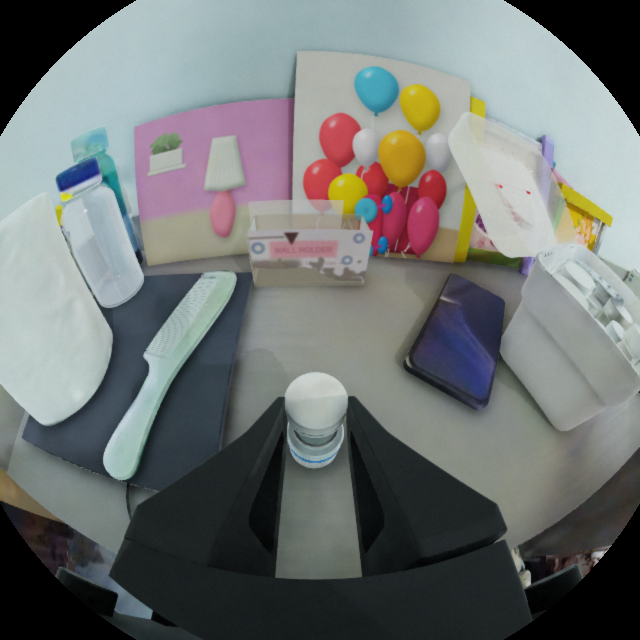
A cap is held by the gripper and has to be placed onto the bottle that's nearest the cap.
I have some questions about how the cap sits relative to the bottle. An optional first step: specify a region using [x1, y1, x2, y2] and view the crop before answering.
[250, 340, 360, 450]
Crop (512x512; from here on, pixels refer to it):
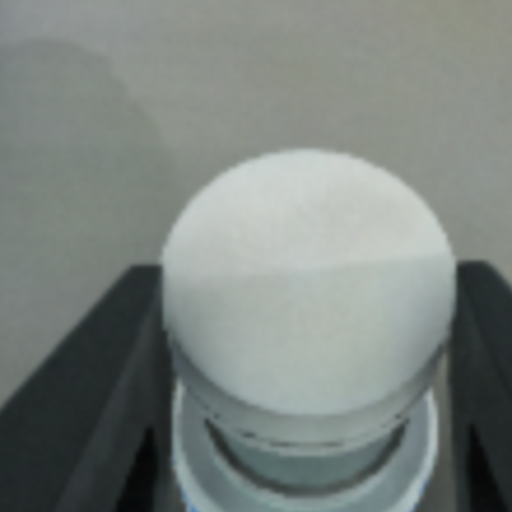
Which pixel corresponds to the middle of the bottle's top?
[306, 399]
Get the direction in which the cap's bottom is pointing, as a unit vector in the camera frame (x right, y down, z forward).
[-0.04, 0.66, 0.75]
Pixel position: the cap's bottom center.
[305, 323]
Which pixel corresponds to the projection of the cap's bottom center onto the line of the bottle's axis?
[308, 376]
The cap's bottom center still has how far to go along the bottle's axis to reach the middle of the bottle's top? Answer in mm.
7 mm
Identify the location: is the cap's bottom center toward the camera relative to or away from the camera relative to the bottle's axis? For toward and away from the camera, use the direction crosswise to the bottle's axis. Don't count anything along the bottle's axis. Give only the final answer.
Away
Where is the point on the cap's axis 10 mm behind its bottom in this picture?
[308, 284]
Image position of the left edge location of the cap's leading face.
[166, 312]
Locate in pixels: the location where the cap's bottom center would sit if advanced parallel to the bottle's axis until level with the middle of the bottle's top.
[304, 348]
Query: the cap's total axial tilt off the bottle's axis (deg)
2°
